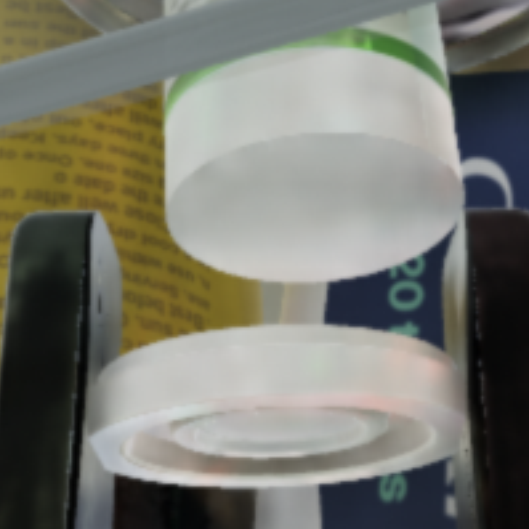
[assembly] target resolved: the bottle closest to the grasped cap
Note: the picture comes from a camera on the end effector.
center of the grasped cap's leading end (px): (277, 378)
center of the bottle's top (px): (316, 214)
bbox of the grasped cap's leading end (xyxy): [96, 323, 457, 423]
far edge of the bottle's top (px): (318, 285)
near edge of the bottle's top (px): (313, 131)
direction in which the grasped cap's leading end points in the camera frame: [-0.04, -0.85, 0.52]
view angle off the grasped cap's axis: 75°
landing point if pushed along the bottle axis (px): (269, 205)
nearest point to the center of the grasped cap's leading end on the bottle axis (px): (328, 386)
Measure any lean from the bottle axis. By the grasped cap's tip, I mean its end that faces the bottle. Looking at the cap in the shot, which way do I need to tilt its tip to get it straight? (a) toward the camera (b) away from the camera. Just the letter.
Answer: b
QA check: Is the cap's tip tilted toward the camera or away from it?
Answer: The tip is tilted 8° toward the camera.
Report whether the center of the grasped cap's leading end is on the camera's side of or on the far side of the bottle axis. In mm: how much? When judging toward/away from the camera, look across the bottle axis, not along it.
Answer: camera's side, 2.3 mm
